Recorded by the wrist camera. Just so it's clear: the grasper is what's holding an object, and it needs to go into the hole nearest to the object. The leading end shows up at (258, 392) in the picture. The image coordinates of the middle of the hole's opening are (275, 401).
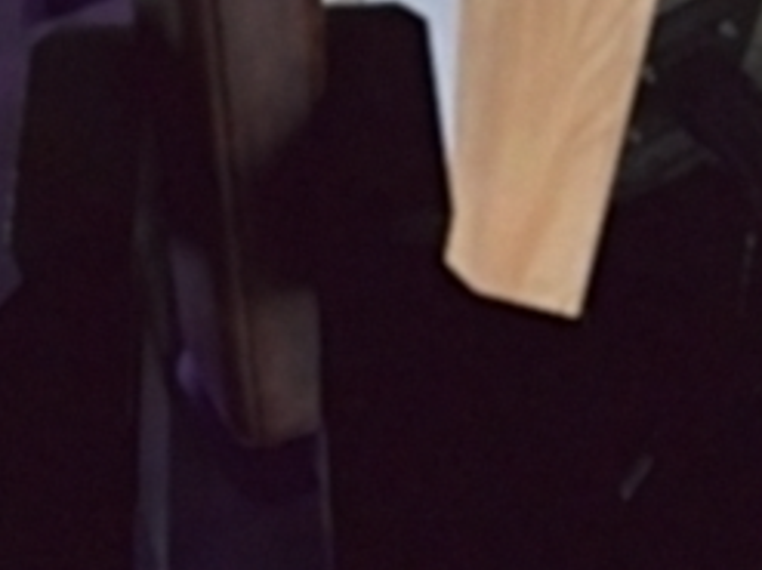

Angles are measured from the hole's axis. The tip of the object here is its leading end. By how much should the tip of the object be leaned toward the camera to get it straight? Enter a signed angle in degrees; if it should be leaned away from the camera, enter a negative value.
-8.5°

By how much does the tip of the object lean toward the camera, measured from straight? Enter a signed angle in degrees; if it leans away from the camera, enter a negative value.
8.5°

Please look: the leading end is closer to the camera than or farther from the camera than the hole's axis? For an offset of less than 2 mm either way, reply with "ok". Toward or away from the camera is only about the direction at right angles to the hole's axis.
ok

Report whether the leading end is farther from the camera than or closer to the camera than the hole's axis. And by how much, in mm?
0.3 mm closer

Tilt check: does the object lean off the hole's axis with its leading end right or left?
right

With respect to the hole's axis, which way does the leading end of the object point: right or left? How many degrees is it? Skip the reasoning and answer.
1.5° right

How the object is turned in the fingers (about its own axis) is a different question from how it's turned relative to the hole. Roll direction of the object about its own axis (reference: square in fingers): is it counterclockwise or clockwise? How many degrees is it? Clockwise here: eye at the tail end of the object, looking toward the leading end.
24.3° counterclockwise

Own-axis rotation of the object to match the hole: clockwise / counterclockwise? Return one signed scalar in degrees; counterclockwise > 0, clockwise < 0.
0.1

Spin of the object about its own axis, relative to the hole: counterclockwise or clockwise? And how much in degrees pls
0.1° clockwise

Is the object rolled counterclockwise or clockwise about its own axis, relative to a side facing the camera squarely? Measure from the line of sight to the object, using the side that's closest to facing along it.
counterclockwise

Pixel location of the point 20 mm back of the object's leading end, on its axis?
(245, 245)

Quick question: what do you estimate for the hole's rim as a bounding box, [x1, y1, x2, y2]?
[178, 307, 375, 503]

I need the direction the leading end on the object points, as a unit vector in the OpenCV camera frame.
[0.07, 0.61, 0.79]

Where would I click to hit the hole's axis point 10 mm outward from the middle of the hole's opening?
(274, 348)

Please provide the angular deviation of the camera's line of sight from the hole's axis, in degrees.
27.7

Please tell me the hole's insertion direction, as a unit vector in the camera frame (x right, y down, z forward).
[0.05, 0.49, 0.87]

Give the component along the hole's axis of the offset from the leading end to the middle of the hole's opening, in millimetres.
2.5

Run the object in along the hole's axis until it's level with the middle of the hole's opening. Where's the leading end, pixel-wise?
(259, 404)
